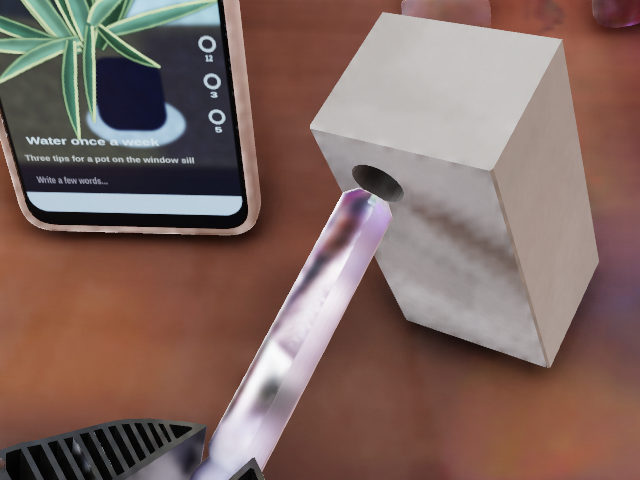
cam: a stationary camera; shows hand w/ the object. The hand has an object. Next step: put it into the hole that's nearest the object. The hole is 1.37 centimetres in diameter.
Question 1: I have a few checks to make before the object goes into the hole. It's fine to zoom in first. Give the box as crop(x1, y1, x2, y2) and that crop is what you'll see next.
crop(180, 100, 470, 390)
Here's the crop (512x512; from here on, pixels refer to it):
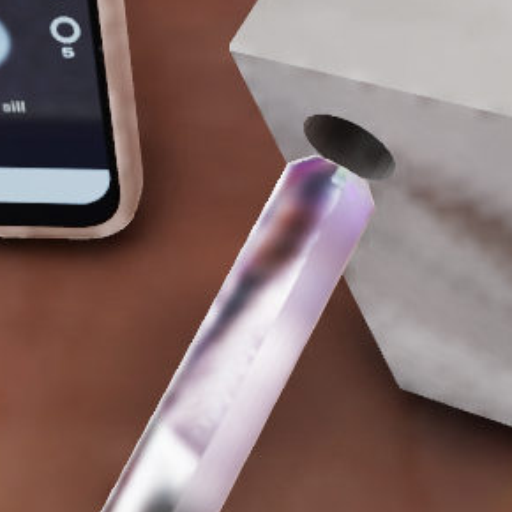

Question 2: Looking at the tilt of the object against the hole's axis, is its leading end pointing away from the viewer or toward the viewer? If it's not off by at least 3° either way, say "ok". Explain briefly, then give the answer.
If it were straight, the object would be seen about 64° from end-on
It's seen about 84° from end-on
Its tail end leans 84 - 64 = 20° away from the viewer, so its leading end points toward the viewer
Answer: toward
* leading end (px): x=340, y=169
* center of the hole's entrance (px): x=349, y=147
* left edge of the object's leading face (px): x=303, y=149
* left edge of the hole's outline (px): x=304, y=121
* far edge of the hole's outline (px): x=337, y=167
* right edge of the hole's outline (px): x=394, y=173
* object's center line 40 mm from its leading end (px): x=198, y=439
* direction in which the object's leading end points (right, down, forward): [0.47, -0.88, 0.03]
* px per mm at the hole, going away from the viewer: 3.4
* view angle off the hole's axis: 63°
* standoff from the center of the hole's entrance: 4.3 mm
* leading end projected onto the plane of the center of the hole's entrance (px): x=355, y=144
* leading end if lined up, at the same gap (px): x=334, y=172
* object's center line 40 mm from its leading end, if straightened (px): x=191, y=422
